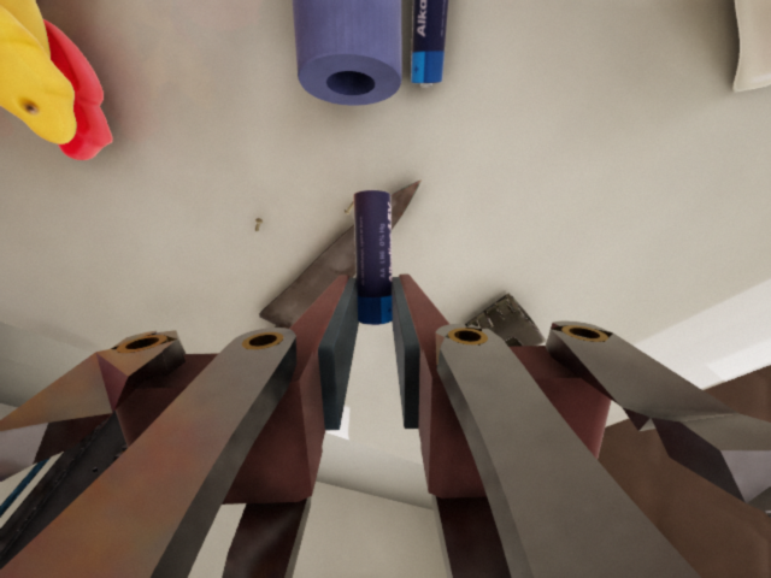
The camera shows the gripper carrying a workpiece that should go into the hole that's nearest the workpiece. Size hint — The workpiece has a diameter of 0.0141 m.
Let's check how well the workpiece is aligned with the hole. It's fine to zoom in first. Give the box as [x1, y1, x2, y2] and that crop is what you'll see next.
[220, 0, 580, 360]
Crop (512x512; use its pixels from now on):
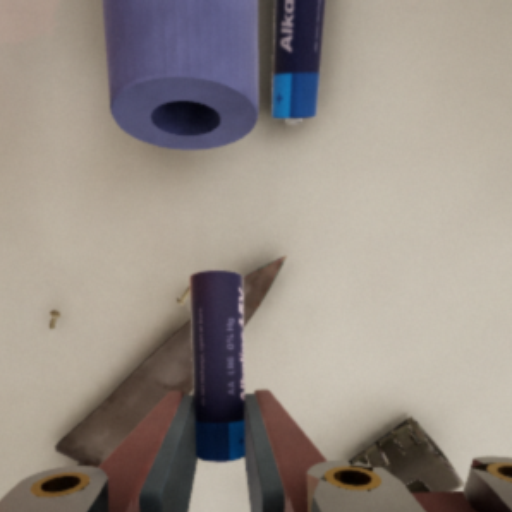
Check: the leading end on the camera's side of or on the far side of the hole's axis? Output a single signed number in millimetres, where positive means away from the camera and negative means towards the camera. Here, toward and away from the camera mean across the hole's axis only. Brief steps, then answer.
Leading end at (216, 275), hole at (186, 119)
Gap along the axis ≈ 35.5 mm
Pushed straight in, it lands at (212, 123)
Its miss has a component of 2.8 px away from the camera
Scale that way ≈ 2.05 px/mm
Offset = 2.8 / 2.05 = 1.4 mm
Final answer: 1.4
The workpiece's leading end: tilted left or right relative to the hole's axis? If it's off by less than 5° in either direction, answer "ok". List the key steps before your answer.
Leading end at (216, 275)
50 mm back along its center line: (221, 460)
If it were straight, that would be at (220, 456)
The difference has a component of 0.4 px left
At about 3.51 px/mm, that's 0.4 / 3.51 = 0.1 mm
Its rear end leans asin(0.1 / 50) = 0° that way
Final answer: ok
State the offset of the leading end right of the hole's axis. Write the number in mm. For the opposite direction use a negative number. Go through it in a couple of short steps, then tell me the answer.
Leading end at (216, 275), hole at (186, 119)
Gap along the axis ≈ 35.5 mm
Pushed straight in, it lands at (212, 123)
Its miss has a component of 26.1 px right
Scale that way ≈ 4.16 px/mm
Offset = 26.1 / 4.16 = 6.3 mm
Final answer: 6.3
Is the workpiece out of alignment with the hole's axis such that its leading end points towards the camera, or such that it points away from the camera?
Away
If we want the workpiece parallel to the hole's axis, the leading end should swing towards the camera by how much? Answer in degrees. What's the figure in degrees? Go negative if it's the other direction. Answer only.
5
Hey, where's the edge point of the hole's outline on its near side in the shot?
(184, 100)
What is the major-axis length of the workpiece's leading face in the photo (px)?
54 px
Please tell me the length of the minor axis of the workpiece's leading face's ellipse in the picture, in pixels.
11 px
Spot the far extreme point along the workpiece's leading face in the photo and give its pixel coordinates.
(215, 280)
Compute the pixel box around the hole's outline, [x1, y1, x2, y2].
[150, 101, 220, 135]
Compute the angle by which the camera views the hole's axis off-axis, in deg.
66°
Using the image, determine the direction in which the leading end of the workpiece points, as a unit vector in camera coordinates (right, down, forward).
[-0.02, -0.99, -0.13]
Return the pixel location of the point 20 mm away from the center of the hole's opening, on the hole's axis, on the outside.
(189, 210)
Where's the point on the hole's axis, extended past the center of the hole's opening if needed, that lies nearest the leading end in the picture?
(192, 275)
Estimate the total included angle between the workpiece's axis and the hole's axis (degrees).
5°
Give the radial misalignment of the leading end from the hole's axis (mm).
6.4 mm
